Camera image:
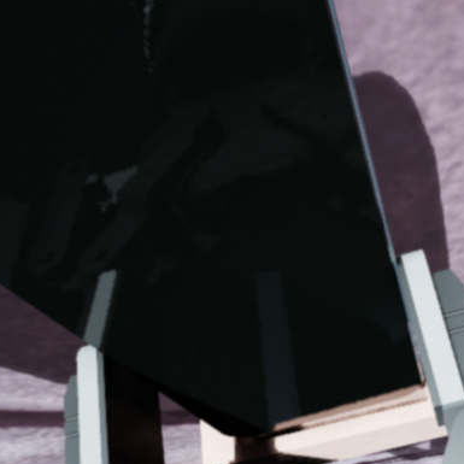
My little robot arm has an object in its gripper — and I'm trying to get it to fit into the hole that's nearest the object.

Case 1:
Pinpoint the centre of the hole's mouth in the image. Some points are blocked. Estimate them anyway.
[329, 412]
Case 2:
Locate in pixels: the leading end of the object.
[325, 407]
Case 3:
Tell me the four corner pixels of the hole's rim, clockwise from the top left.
[234, 423], [423, 377], [429, 400], [236, 446]
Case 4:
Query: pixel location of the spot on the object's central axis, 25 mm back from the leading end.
[303, 378]
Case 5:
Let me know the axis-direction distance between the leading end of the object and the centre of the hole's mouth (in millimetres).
5
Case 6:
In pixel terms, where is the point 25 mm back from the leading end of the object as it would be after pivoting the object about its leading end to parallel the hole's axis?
[304, 384]
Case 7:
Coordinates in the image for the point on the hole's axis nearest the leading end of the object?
[325, 408]
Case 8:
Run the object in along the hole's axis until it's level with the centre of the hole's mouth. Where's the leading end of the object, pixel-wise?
[329, 412]
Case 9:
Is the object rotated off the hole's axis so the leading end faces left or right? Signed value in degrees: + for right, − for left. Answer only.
+1
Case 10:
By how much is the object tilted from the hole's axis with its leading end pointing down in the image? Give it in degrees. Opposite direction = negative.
+4
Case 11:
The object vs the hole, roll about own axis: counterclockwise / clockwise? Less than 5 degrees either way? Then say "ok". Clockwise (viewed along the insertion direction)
ok
